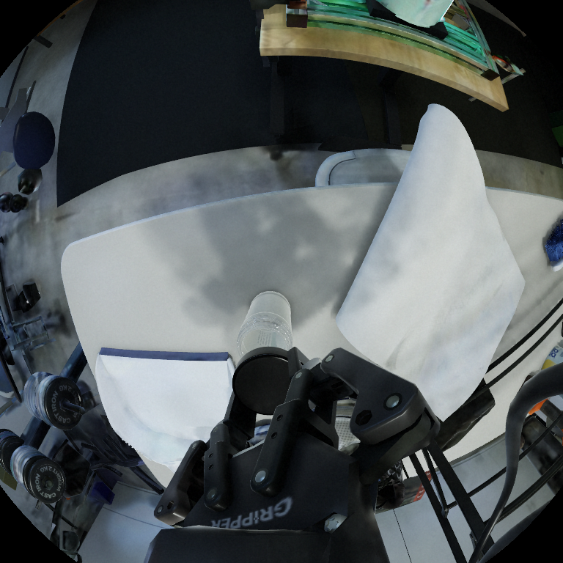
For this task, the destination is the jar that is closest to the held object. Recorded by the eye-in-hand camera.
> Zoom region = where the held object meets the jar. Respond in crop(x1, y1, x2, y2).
crop(220, 300, 350, 430)
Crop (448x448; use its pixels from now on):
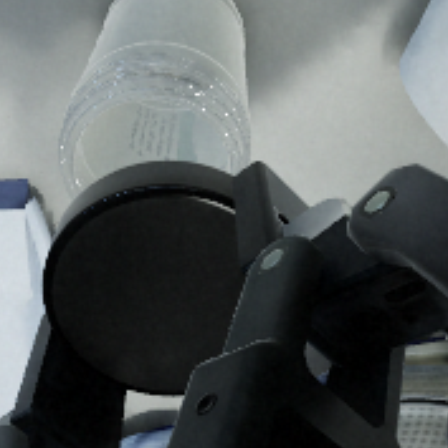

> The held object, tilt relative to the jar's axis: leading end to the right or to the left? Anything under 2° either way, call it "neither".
neither

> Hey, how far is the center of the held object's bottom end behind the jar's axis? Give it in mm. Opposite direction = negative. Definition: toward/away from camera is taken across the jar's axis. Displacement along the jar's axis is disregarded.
7

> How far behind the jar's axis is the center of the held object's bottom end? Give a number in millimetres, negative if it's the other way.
7

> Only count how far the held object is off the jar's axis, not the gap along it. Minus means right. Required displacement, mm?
7 mm

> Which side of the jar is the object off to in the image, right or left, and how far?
Right, 7 mm

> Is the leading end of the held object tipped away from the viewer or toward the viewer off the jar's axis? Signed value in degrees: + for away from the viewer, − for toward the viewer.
6

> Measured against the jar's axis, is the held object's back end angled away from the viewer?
No
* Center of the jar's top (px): (150, 173)
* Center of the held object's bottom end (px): (171, 268)
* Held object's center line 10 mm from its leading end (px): (169, 293)
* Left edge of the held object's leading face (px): (50, 252)
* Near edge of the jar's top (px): (161, 89)
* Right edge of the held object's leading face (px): (290, 280)
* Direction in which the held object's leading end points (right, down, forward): [-0.02, -0.11, 0.99]
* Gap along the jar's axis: 28 mm
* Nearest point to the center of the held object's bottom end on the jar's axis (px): (140, 237)
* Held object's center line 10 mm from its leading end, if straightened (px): (168, 297)
